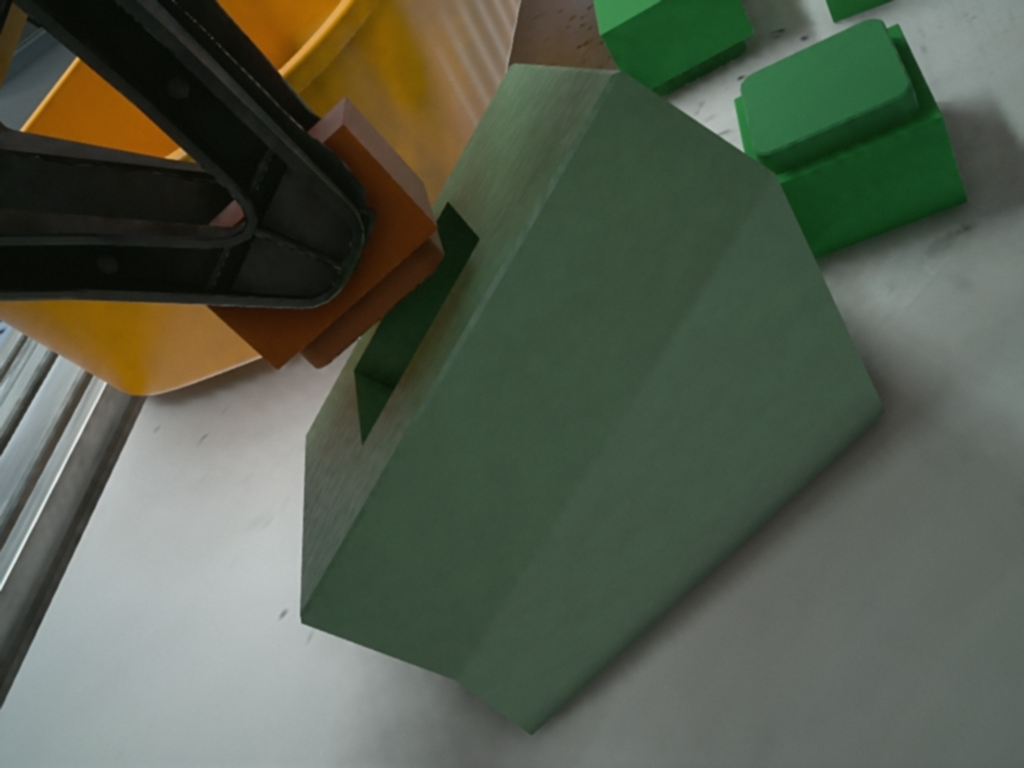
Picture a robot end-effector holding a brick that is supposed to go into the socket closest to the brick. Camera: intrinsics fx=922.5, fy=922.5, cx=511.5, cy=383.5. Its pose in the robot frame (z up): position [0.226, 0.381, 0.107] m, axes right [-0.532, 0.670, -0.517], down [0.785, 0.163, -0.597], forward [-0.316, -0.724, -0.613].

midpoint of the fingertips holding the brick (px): (343, 229)
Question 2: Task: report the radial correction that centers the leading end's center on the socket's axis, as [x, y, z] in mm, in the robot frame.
[2.8, 6.2, 2.1]
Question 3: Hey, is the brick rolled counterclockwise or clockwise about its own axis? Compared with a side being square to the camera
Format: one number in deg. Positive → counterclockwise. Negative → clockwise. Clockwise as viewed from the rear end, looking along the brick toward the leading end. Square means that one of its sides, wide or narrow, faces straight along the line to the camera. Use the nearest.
-12
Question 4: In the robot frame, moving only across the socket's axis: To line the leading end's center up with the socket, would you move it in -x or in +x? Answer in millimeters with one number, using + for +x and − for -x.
2.8
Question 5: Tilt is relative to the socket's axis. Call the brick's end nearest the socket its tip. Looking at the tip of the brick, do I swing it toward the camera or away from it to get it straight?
Toward
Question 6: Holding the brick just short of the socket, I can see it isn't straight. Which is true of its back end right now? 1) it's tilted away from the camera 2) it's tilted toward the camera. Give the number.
2
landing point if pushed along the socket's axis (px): (403, 304)
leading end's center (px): (379, 292)
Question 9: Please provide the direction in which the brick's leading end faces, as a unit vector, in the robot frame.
[0.06, 0.24, -0.97]
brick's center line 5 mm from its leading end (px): (357, 270)
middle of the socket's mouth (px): (408, 313)
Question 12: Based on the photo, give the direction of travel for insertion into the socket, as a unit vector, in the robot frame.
[-0.22, 0.39, -0.89]
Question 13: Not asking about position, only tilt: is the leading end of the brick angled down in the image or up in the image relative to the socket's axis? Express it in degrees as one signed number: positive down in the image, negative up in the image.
18
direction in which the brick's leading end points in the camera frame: [0.63, 0.66, 0.40]
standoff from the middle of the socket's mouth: 4.4 mm
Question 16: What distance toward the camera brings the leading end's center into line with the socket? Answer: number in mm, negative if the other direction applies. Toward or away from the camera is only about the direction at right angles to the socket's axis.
7.1
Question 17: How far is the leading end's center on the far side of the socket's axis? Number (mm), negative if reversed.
7.1
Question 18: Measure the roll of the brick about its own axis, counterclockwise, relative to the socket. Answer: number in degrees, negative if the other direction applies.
-5
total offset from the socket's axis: 7.1 mm
